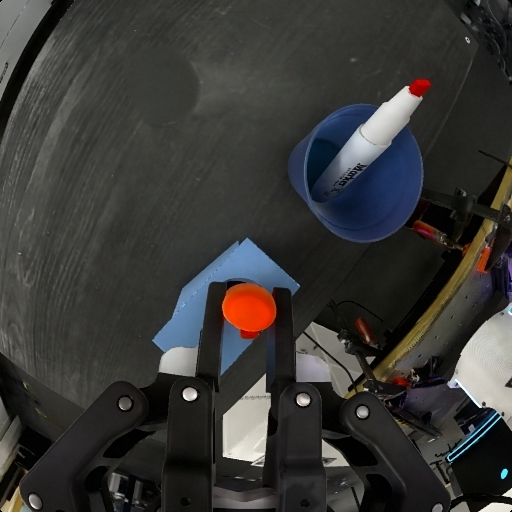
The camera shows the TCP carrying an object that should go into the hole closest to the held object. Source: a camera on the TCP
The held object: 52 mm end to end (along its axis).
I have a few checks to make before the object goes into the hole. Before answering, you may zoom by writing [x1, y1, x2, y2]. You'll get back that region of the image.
[160, 230, 280, 350]
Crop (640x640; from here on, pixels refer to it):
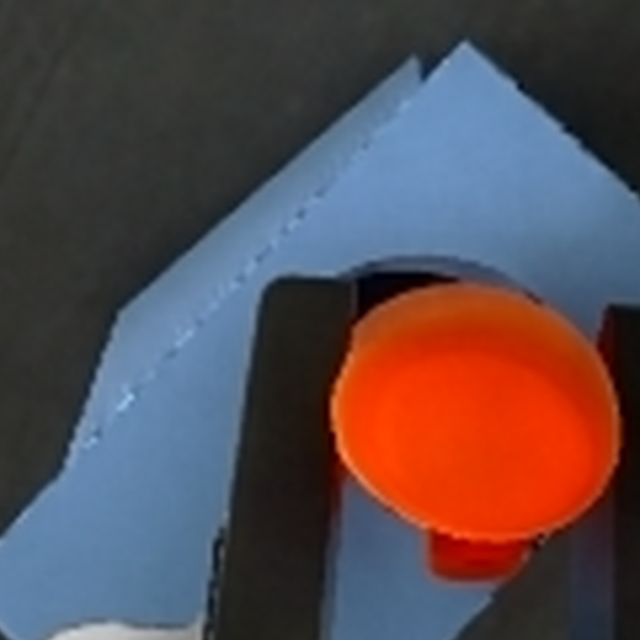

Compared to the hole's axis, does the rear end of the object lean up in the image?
no
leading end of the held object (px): [457, 379]

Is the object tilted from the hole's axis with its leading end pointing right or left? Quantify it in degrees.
right, 5°

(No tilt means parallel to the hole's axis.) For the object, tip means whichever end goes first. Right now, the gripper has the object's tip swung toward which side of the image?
Right
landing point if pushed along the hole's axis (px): [455, 378]

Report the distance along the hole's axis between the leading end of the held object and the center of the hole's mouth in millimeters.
Hard to tell when looking along the axis: roughly 0 to 8 mm. A look from the side would settle it.
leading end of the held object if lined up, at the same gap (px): [423, 371]
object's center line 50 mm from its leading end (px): [487, 451]
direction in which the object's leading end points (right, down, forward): [-0.08, 0.10, 0.99]
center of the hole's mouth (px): [422, 370]
